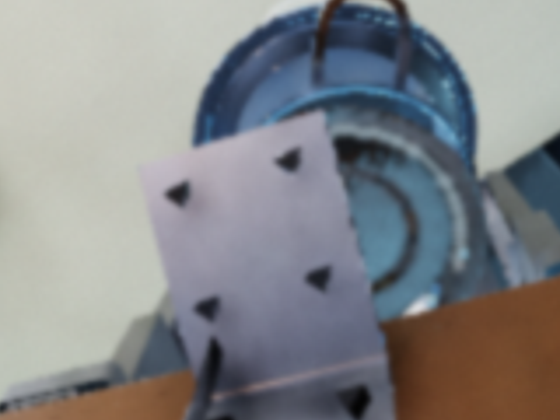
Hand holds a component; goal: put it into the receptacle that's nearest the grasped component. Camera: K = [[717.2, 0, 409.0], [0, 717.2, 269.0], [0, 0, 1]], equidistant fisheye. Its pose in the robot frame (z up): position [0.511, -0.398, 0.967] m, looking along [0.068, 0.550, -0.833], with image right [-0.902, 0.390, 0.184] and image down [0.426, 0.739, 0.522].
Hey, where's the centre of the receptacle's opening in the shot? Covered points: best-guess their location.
(353, 206)
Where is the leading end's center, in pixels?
(345, 233)
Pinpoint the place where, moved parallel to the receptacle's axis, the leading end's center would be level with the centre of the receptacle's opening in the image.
(342, 219)
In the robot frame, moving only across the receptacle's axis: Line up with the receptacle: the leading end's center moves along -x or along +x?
-x
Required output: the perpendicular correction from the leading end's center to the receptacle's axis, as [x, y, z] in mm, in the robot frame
[-4.4, -2.1, 0.0]
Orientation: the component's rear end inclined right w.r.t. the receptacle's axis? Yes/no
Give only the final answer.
No
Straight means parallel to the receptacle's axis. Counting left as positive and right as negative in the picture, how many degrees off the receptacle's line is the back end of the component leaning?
6°
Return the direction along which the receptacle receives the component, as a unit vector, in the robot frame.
[0.00, 0.00, -1.00]
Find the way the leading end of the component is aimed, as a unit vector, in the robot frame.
[-0.09, 0.09, -0.99]
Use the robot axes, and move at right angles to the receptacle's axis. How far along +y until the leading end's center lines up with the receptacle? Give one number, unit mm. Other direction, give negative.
-2.1
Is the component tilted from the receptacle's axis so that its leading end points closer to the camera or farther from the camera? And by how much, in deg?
4 degrees farther
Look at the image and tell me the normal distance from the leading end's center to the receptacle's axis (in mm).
4.8
